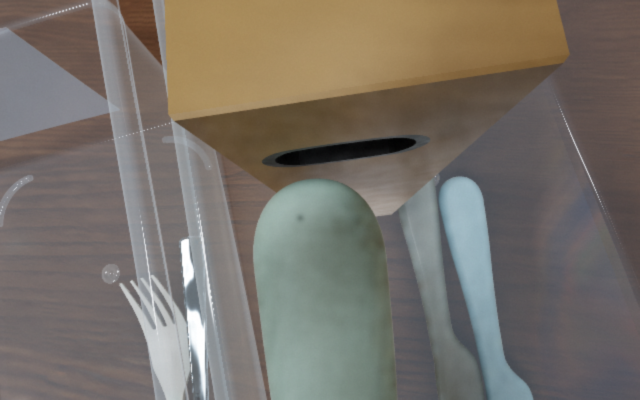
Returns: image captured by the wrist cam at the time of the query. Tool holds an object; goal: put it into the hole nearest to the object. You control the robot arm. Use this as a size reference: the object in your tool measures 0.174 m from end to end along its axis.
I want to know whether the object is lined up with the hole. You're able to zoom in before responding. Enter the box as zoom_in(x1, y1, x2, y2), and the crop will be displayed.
zoom_in(170, 20, 550, 400)
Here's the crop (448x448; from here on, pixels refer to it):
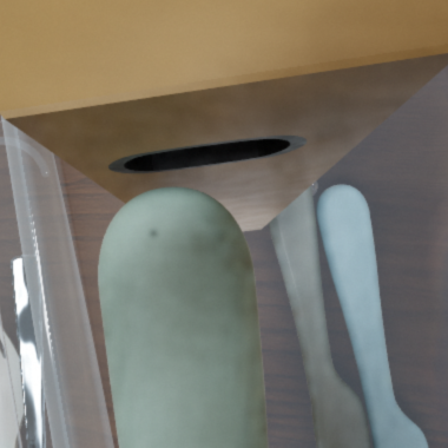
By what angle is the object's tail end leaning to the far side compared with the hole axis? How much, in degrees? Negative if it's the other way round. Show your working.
If it were straight, the object would be seen about 77° from end-on
It's seen about 77° from end-on
Its tail end leans 77 - 77 = 0°
So: 0
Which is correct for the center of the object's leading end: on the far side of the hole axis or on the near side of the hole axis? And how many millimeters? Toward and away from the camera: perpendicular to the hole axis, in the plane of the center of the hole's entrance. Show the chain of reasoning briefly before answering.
Leading end at [164, 188], hole at [205, 156]
Gap along the axis ≈ 3.0 mm
Pushed straight in, it lands at [162, 168]
Its miss has a component of 7.7 px to the far side
Scale that way ≈ 1.94 px/mm
Offset = 7.7 / 1.94 = 4.0 mm
So: 4.0 mm to the far side
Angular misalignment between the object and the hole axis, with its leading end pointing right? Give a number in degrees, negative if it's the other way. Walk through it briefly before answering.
Leading end at [164, 188]
20 mm back along its center line: [179, 326]
If it were straight, that would be at [178, 326]
The difference has a component of 0.9 px right
At about 7.1 px/mm, that's 0.9 / 7.1 = 0.1 mm
Its tail end leans asin(0.1 / 20) = 0° that way
So: 0
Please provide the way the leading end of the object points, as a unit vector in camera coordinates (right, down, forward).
[-0.11, -0.98, 0.16]
